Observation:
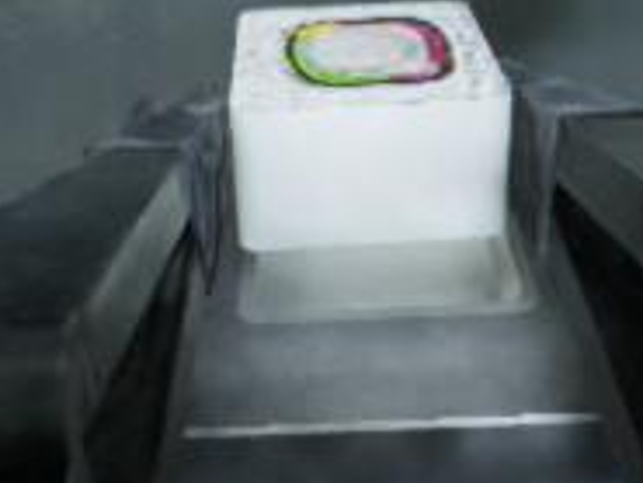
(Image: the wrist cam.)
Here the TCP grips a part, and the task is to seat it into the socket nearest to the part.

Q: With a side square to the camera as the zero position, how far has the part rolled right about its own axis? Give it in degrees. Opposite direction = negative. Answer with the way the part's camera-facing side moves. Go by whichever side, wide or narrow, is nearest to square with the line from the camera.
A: 5
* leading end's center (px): (363, 175)
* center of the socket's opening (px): (380, 225)
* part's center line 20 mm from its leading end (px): (362, 59)
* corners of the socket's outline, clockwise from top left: (263, 163), (482, 154), (527, 302), (252, 313)
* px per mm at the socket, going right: 6.2
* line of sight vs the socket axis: 54°
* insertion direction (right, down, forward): [0.03, 0.91, 0.41]
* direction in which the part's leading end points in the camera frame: [0.02, 0.92, 0.39]
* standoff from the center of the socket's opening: 10.7 mm
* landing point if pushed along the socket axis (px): (364, 231)
